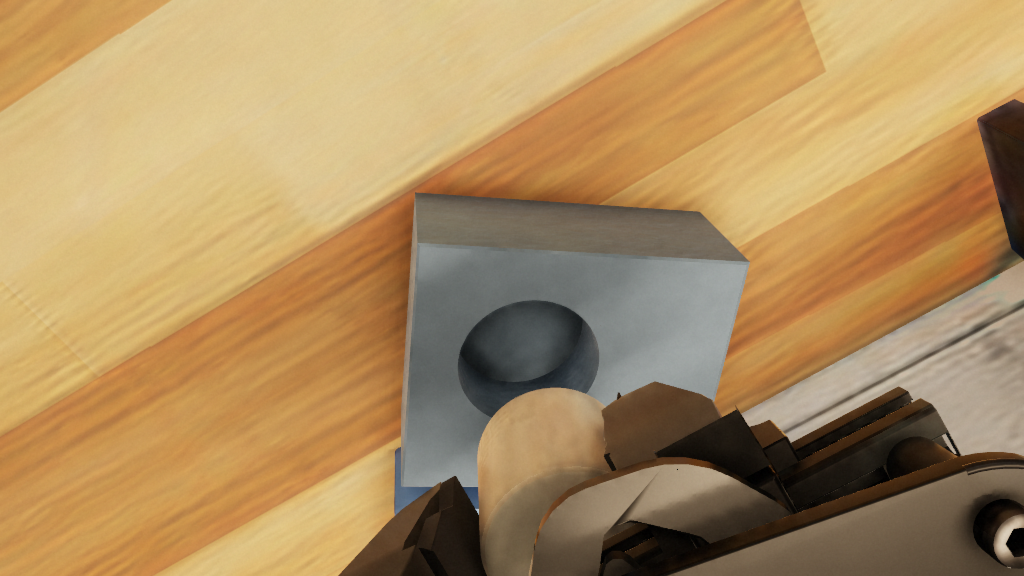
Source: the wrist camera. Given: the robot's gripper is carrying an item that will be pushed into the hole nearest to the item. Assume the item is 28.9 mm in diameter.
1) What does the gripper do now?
Swing the item's tail end 9° to the far side, pivoting on its leading end. Move the item 4.2 mm to the near side. Then slide it straight in.
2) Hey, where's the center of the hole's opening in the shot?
x=529, y=364
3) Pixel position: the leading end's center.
x=551, y=453
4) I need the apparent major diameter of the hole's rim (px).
143
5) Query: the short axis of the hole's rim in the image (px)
121
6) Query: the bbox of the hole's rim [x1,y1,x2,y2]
[457, 300, 598, 424]
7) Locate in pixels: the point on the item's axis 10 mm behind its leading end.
x=557, y=480
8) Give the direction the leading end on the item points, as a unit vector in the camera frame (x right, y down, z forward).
[-0.06, -0.29, 0.95]
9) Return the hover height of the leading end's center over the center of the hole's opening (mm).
26.8
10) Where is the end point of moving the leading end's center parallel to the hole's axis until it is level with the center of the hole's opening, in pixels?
x=531, y=380
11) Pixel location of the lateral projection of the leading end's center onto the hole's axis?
x=549, y=435
